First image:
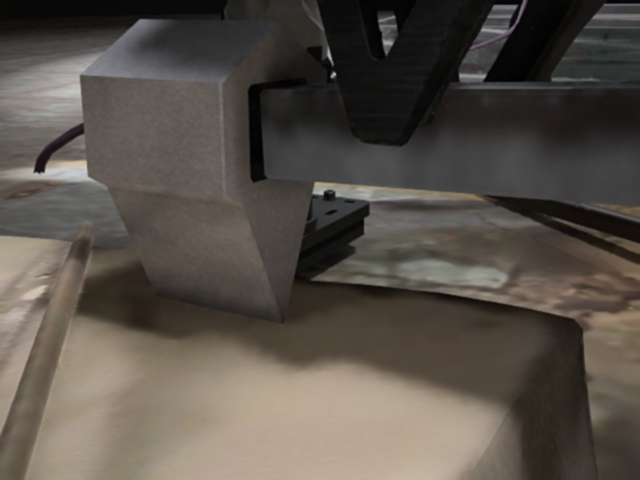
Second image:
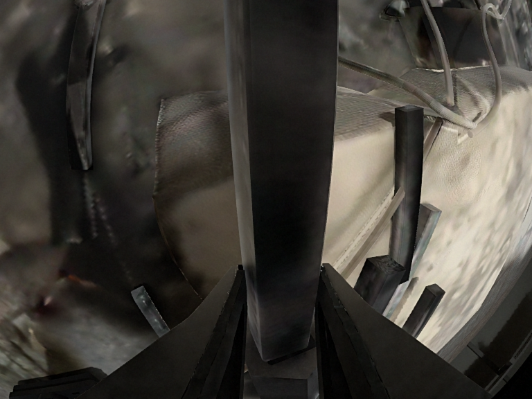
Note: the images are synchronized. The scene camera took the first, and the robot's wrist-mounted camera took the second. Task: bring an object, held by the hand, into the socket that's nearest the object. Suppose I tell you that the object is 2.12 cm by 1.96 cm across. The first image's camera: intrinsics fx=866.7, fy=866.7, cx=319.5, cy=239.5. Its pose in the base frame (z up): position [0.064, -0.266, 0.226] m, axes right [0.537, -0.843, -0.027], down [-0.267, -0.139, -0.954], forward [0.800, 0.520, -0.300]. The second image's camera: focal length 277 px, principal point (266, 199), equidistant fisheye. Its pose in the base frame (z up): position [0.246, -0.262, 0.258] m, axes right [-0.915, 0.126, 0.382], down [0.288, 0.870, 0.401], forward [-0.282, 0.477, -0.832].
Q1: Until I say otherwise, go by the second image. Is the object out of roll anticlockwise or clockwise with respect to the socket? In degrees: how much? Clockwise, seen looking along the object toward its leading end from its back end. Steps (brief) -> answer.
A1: Across its leading end, its midline runs from (255, 344) to (299, 330)
Matched to the socket, that would run from (256, 344) to (299, 330)
So it's rolled about 1° clockwise
Answer: clockwise, 1 deg

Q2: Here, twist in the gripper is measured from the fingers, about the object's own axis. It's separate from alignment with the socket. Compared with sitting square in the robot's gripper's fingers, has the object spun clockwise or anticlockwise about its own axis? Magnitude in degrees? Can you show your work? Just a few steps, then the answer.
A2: Across its leading end, its midline runs from (255, 344) to (299, 330)
Square in the fingers, that would run from (254, 337) to (301, 337)
So it's rolled about 21° anticlockwise
Answer: anticlockwise, 21 deg

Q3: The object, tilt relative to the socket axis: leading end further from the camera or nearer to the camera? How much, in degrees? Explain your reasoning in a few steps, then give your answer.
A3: If it were straight, the object would be seen about 33° from end-on
It's seen about 31° from end-on
Its back end leans 33 - 31 = 2° nearer to the camera, so its leading end points further from the camera
Answer: further, 2 deg
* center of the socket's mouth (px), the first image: (279, 128)
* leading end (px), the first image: (292, 129)
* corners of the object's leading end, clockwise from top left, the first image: (259, 90), (318, 83), (322, 165), (264, 178)
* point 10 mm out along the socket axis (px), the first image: (316, 131)
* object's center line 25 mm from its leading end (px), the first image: (383, 132)
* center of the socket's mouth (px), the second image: (284, 338)
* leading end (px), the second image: (278, 337)
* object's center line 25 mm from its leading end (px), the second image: (278, 304)
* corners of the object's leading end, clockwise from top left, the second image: (249, 327), (291, 314), (309, 346), (263, 362)
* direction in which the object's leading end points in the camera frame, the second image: [0.02, 0.86, 0.50]
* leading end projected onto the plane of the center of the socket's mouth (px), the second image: (278, 339)
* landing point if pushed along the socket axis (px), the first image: (286, 129)

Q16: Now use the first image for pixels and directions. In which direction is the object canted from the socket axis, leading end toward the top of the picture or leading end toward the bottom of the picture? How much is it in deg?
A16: down, 2 deg

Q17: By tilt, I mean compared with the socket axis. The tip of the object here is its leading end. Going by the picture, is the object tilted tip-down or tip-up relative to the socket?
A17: tip-down
